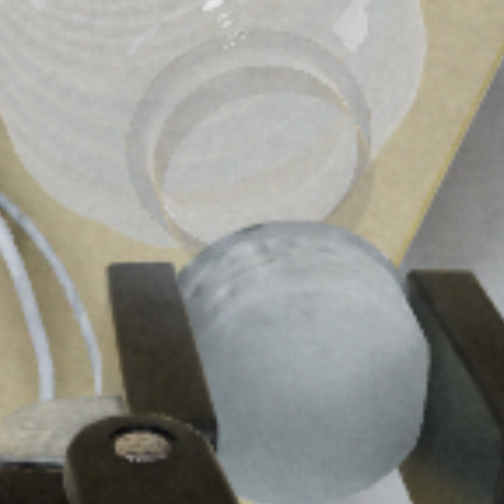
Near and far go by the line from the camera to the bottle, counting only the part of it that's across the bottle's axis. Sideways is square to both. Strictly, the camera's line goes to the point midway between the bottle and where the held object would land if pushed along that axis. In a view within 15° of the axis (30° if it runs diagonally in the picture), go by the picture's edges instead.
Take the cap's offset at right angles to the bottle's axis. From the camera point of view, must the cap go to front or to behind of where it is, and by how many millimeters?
To front, 4.1 mm

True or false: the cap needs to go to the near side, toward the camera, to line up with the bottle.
True

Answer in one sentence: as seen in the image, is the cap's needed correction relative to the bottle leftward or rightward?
Its needed correction is rightward.

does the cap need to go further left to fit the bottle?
no

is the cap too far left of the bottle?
yes

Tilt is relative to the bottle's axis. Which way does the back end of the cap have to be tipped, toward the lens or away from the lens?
Away from the lens

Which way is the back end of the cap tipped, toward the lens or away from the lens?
Toward the lens

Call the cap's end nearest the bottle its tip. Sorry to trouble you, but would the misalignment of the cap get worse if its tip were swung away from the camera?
Yes
